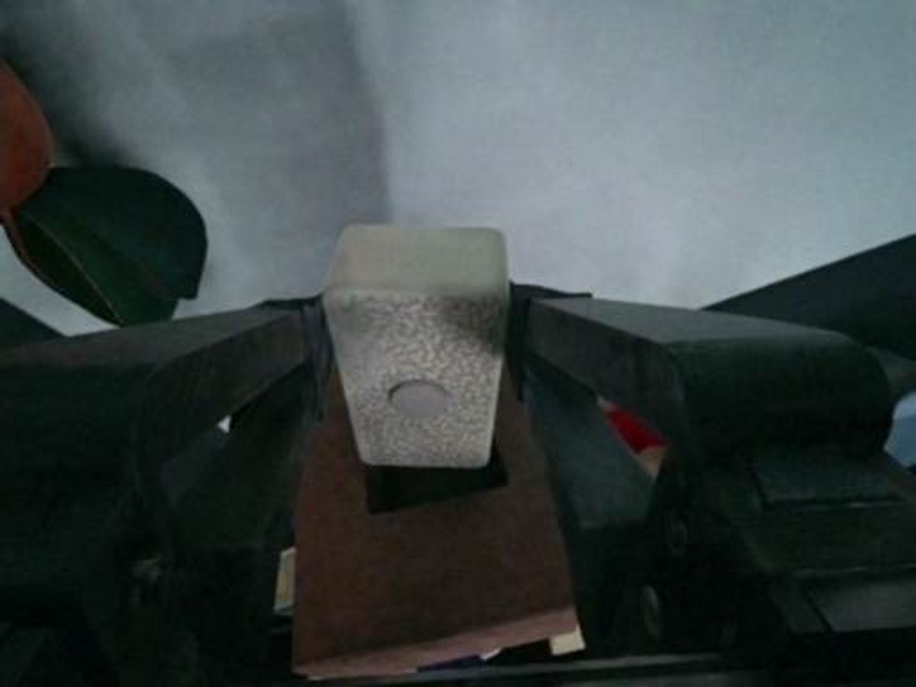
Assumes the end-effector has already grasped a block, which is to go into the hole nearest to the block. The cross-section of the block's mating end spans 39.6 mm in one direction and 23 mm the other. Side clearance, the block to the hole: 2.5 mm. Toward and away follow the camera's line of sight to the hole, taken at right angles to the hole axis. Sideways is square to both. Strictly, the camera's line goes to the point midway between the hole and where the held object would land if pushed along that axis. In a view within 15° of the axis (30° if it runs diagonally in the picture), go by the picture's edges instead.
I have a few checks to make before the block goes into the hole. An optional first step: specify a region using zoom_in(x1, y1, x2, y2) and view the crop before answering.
zoom_in(170, 110, 550, 490)
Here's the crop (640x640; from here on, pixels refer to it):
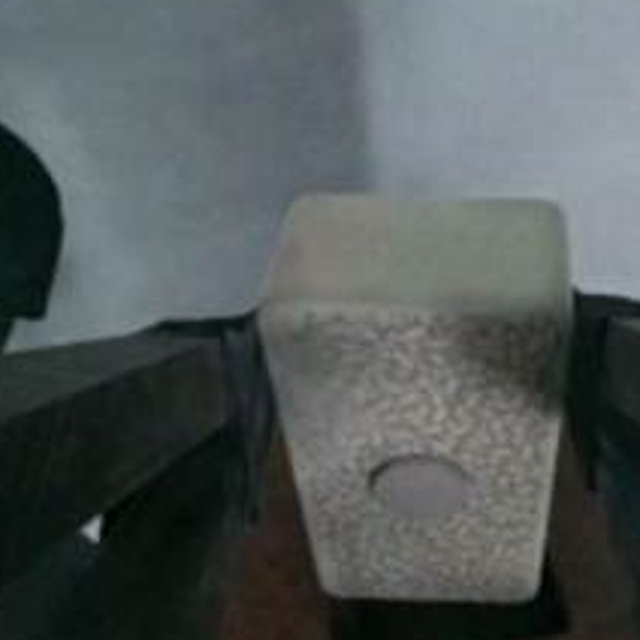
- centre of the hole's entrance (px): [443, 587]
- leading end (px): [433, 548]
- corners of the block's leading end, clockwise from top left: [345, 495], [531, 501], [531, 606], [326, 599]
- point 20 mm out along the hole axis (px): [424, 538]
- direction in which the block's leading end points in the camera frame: [0.00, 0.67, 0.74]
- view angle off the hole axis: 26 deg
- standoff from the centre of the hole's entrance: 5.6 mm
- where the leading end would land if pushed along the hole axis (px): [438, 561]
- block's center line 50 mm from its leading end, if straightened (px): [373, 389]
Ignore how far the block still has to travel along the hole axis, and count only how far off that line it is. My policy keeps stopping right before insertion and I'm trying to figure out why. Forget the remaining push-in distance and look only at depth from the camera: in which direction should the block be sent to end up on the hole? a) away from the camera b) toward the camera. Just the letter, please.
b
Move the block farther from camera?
No
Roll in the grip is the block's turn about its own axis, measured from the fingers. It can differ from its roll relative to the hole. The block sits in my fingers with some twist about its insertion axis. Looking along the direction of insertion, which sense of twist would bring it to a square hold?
Counterclockwise
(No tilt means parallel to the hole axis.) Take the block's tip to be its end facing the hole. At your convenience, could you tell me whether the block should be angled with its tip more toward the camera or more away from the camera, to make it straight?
Away
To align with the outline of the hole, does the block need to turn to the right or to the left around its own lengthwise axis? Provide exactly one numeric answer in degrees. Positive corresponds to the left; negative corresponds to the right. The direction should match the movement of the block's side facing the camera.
-12
